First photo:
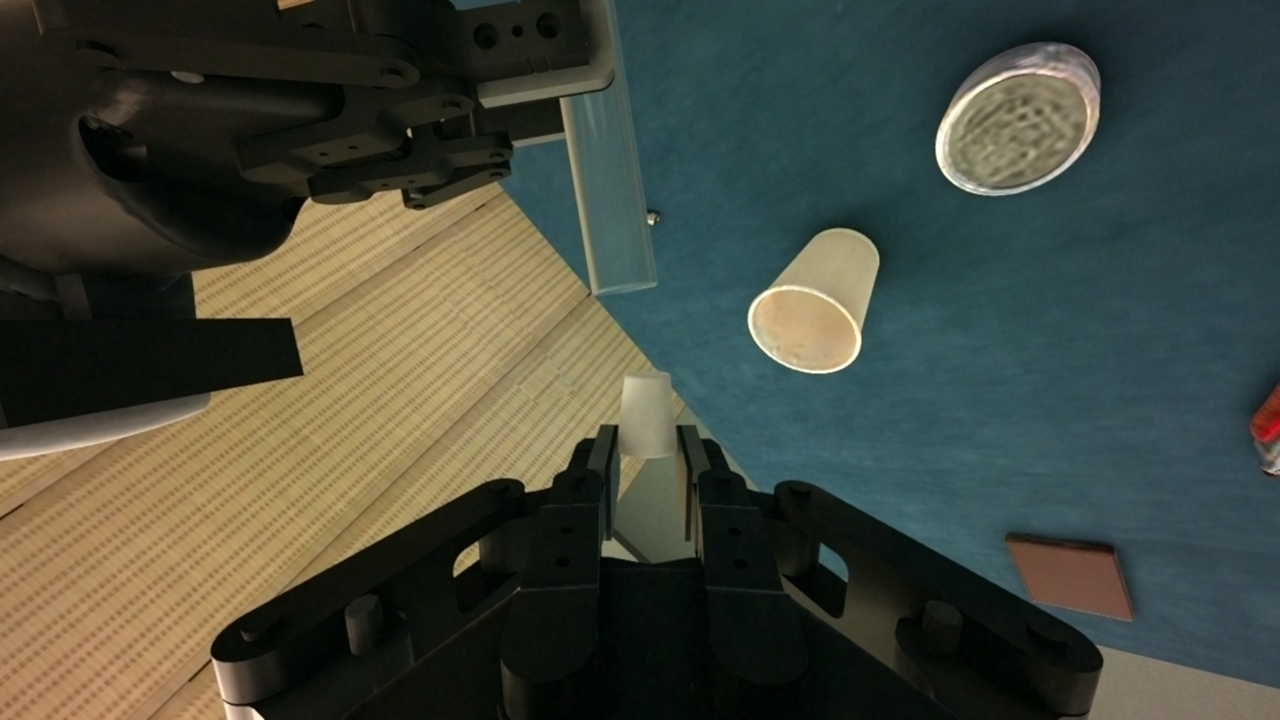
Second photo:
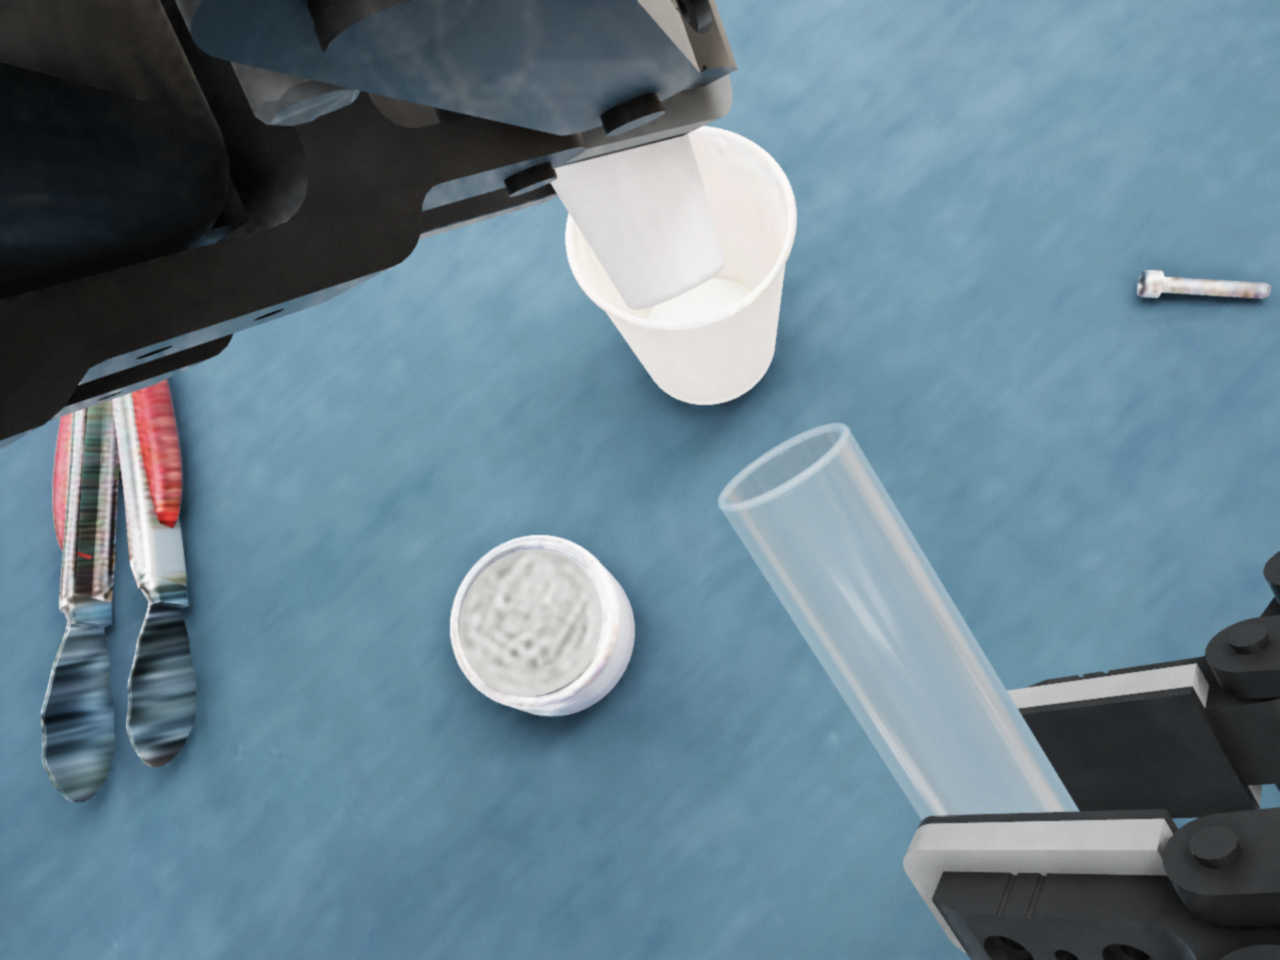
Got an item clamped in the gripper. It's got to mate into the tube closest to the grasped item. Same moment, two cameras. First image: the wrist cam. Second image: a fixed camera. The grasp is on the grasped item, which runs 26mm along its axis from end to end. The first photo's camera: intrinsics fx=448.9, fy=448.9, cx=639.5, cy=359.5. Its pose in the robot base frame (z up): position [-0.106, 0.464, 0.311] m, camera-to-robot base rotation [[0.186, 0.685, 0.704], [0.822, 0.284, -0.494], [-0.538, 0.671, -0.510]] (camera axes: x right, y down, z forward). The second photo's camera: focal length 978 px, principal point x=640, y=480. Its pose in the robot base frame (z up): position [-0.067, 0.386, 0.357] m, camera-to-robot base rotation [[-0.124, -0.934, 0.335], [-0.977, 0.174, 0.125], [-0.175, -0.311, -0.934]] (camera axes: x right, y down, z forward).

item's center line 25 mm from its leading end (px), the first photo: x=646, y=446
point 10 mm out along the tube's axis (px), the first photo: x=630, y=321
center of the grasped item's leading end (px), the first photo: x=647, y=373
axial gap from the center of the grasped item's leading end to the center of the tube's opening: 28.0 mm
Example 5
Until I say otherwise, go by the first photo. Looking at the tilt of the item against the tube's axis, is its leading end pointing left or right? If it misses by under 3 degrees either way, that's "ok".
right
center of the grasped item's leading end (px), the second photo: x=678, y=287
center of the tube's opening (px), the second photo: x=780, y=463
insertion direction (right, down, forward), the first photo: [-0.16, -0.98, -0.10]
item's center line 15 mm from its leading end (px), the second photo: x=632, y=186
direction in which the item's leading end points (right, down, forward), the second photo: [0.42, 0.85, 0.30]
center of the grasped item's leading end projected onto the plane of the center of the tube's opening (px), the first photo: x=634, y=289
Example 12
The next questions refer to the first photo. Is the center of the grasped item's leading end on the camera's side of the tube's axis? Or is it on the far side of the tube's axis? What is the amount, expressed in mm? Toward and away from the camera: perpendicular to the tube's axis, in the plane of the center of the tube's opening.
far side, 4.9 mm
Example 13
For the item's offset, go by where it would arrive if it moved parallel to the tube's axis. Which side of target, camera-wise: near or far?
Far.
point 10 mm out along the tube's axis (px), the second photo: x=743, y=403
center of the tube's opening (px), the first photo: x=625, y=290
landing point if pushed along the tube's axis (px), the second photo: x=780, y=451
